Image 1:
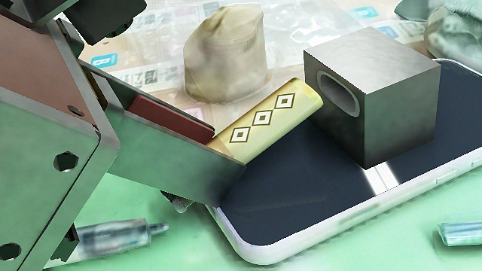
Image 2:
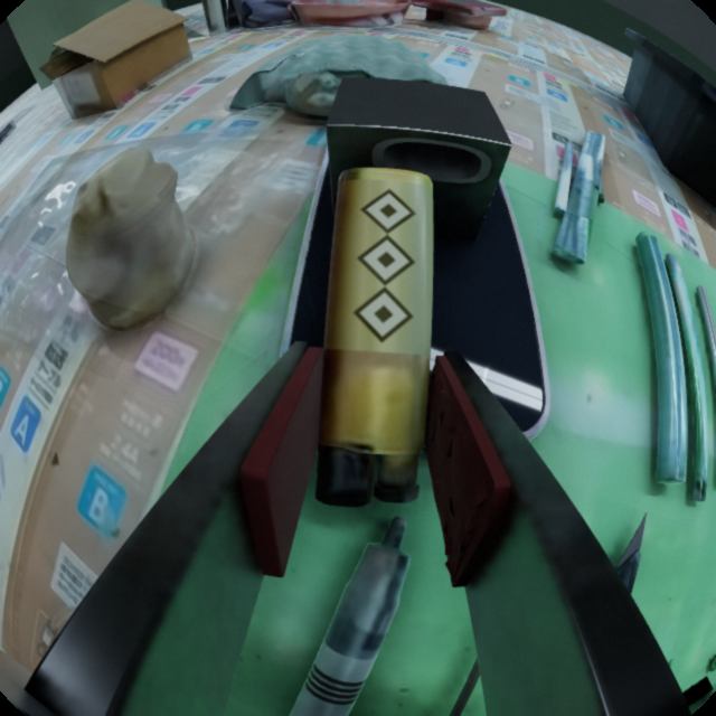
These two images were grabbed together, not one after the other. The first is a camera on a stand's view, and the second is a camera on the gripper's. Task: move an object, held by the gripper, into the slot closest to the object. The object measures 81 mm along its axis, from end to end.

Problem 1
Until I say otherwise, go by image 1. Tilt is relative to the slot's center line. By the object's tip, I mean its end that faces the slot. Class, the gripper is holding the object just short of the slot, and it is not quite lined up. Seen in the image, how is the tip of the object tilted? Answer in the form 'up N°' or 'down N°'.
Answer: up 16°
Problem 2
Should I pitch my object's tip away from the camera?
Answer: Yes.
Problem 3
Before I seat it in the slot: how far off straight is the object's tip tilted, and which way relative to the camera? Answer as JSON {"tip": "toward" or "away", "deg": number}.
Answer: {"tip": "toward", "deg": 12}
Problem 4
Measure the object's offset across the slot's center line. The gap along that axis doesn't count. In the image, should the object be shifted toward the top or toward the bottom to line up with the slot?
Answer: Toward the bottom
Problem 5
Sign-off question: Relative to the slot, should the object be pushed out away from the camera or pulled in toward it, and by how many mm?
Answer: In toward the camera, 11.1 mm
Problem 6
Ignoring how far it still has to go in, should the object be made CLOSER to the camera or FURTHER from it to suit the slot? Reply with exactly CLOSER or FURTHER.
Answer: CLOSER
